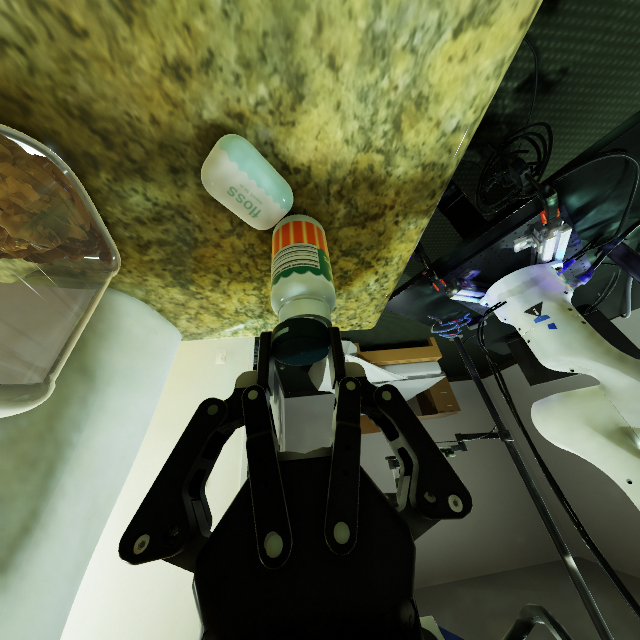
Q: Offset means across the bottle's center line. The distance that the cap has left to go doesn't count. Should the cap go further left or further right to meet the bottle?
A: right

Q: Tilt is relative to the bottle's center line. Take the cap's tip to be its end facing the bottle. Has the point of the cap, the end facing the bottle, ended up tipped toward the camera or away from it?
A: Away from it

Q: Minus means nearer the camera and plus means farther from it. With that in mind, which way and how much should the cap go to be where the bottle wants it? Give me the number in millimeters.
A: -2.2 mm

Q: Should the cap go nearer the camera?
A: Yes

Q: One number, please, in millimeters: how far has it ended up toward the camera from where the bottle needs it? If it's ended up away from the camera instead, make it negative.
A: -2.2 mm
